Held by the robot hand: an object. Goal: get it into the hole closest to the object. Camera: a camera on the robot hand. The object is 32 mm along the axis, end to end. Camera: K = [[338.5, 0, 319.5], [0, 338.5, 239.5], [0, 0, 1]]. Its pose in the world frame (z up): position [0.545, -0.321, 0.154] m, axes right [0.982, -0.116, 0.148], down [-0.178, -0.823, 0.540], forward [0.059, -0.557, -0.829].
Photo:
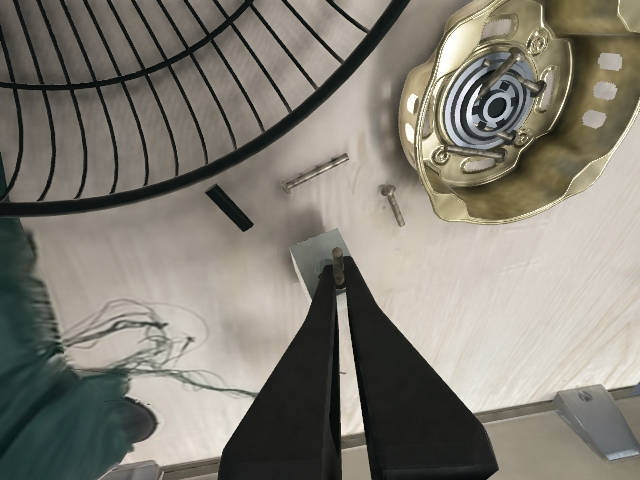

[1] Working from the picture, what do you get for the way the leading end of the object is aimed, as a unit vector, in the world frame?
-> [0.05, -0.86, -0.50]
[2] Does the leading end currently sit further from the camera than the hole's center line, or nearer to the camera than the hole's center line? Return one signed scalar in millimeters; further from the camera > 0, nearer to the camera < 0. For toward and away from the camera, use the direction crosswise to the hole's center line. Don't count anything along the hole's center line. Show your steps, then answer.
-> Leading end at (339, 282), hole at (327, 269)
Gap along the axis ≈ 4.1 mm
Pushed straight in, it lands at (339, 285)
Its miss has a component of 14.6 px nearer to the camera
Scale that way ≈ 2.19 px/mm
Offset = 14.6 / 2.19 = 6.7 mm
Answer: -6.7
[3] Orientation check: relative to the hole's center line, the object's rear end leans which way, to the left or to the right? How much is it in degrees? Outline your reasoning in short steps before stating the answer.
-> Leading end at (339, 282)
30 mm back along its center line: (337, 254)
If it were straight, that would be at (342, 257)
The difference has a component of 5.2 px to the left
At about 2.93 px/mm, that's 5.2 / 2.93 = 1.8 mm
Its rear end leans asin(1.8 / 30) = 3° that way, so its leading end points to the right
Answer: Left, 3°
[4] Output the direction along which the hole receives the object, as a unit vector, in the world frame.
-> [0.00, -0.84, -0.54]
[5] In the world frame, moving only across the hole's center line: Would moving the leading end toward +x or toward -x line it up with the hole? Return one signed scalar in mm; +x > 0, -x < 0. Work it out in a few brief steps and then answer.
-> Move to the right ≈ -5.6 mm, along [0.97, -0.14, 0.22]
Move further from the camera ≈ 6.7 mm, along [0.26, 0.52, -0.81]
x: -5.6 × 0.97 + 6.7 × 0.26 = -3.7 mm
Answer: -3.7
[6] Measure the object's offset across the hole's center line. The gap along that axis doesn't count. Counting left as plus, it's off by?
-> -5.6 mm
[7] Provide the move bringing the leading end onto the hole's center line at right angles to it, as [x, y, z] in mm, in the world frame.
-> [-3.7, 4.3, -6.6]
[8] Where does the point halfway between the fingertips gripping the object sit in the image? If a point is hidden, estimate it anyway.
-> (339, 270)
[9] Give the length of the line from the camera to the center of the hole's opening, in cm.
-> 15.0 cm
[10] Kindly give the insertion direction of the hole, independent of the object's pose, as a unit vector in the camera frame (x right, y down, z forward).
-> [0.02, 0.40, 0.92]
